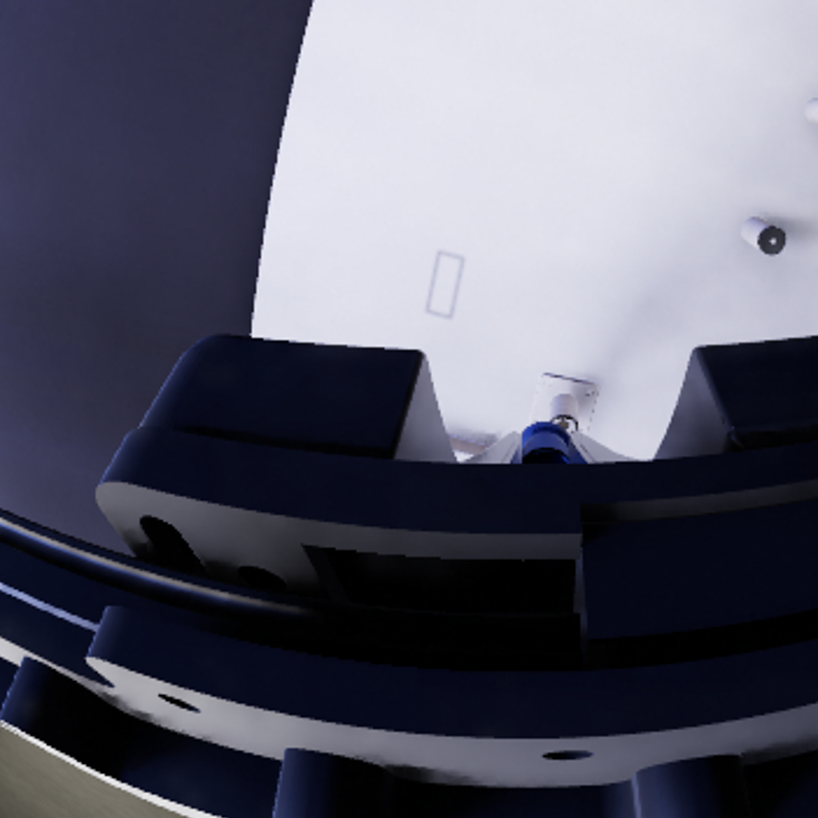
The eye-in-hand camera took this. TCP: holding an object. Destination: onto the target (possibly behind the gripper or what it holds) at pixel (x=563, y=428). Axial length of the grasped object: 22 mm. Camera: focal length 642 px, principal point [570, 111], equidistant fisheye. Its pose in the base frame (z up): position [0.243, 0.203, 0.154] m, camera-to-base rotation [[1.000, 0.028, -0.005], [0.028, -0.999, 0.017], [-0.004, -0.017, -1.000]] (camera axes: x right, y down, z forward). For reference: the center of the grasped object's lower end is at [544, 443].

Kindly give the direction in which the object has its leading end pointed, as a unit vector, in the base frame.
[-0.06, -0.03, -1.00]
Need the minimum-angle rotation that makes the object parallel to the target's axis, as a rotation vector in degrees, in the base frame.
[2, -3, 0]
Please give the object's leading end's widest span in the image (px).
54 px
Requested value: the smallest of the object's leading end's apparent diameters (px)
46 px
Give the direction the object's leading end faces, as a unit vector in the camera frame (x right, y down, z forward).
[-0.05, 0.04, 1.00]
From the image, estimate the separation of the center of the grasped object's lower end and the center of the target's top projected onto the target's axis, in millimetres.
11.8 mm
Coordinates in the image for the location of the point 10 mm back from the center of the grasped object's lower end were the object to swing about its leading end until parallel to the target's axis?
[543, 462]
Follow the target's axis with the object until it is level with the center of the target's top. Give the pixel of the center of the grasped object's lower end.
[546, 423]
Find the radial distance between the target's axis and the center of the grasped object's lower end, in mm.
4.8 mm
